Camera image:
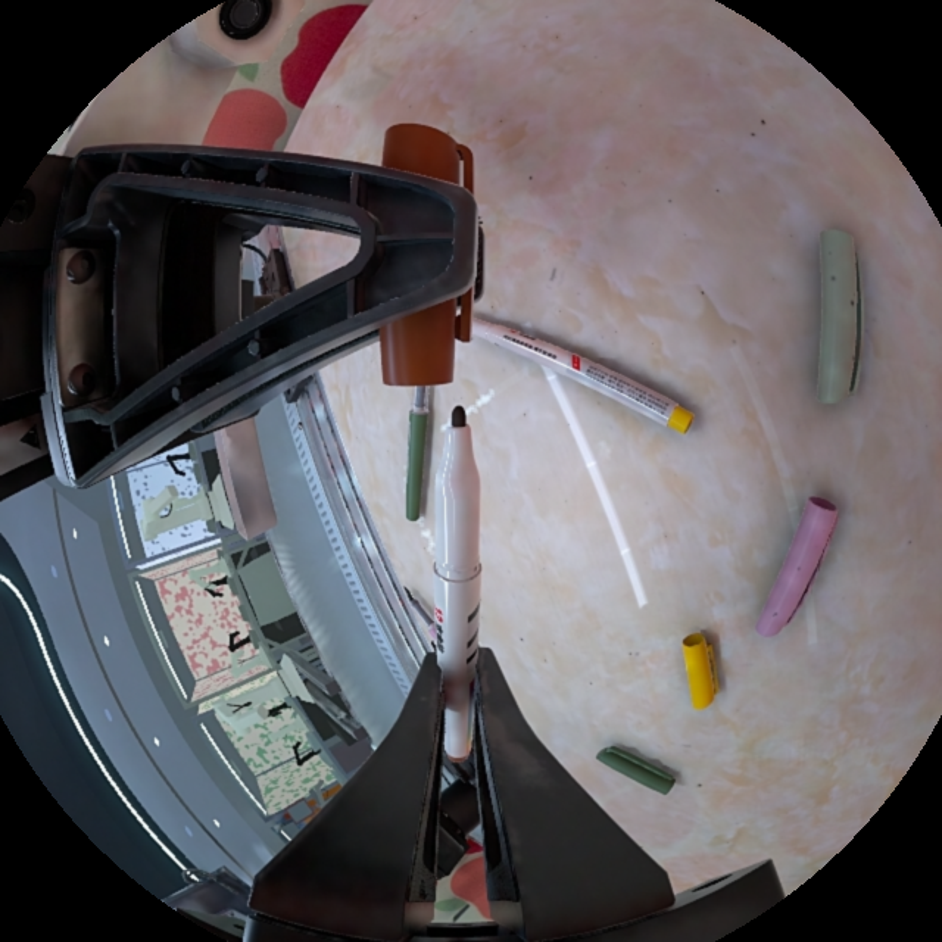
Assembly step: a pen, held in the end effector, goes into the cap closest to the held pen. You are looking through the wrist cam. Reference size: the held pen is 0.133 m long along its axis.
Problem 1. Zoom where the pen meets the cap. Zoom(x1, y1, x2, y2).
zoom(300, 290, 580, 570)
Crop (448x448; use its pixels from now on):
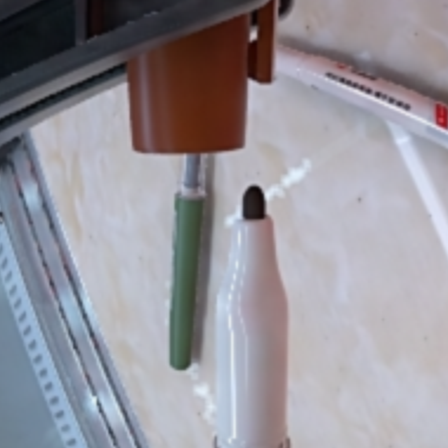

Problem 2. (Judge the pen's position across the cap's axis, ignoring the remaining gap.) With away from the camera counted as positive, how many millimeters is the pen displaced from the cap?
3.2 mm

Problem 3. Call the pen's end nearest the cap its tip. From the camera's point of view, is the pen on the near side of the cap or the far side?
The far side.

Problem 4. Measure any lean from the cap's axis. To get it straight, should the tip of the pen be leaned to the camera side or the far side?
Lean it 5° to the far side.
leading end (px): [254, 184]
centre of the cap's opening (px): [188, 148]
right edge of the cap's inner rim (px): [238, 147]
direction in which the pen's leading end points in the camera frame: [0.02, -0.91, -0.41]

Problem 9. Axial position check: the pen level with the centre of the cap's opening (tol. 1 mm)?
no
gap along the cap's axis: 4.2 mm
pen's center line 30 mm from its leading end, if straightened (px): [254, 436]
